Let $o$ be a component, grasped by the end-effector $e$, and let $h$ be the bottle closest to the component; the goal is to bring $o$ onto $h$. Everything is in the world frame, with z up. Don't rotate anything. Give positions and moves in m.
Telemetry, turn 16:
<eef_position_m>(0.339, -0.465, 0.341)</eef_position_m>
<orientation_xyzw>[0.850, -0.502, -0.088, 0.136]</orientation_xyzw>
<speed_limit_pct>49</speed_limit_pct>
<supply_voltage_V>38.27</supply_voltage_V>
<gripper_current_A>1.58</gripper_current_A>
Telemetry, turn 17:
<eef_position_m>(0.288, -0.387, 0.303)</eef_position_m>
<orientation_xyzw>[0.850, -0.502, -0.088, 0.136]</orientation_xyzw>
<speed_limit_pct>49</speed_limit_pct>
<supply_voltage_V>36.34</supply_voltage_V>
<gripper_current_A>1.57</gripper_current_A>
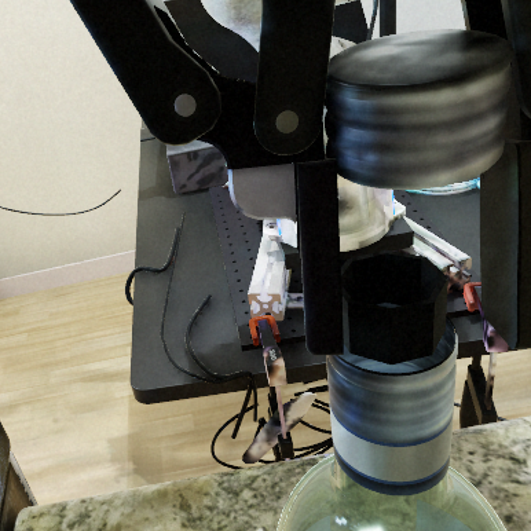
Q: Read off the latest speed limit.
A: 49%
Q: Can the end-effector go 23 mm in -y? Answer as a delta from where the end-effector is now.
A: (0.000, -0.023, 0.000)
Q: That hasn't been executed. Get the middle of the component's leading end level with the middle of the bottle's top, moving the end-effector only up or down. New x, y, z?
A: (0.288, -0.387, 0.269)
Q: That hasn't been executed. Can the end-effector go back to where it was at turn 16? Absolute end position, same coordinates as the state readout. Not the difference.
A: (0.339, -0.465, 0.341)
